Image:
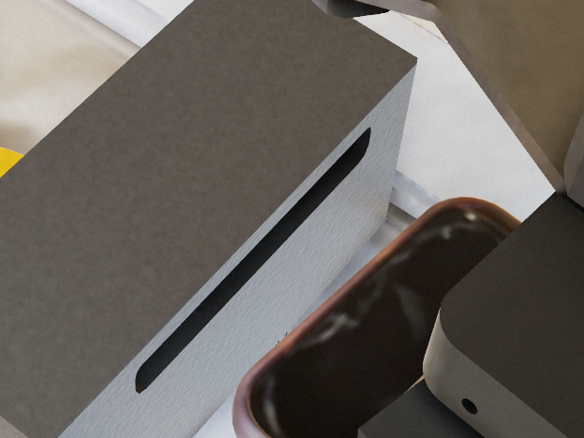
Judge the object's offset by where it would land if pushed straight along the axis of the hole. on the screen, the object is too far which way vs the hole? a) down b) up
b
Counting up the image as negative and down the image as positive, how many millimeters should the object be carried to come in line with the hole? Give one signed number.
+3 mm
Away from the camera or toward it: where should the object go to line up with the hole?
Away from it
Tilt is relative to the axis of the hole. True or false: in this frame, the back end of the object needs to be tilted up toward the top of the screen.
True
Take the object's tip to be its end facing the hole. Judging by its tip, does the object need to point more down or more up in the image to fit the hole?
down
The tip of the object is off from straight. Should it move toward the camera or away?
toward
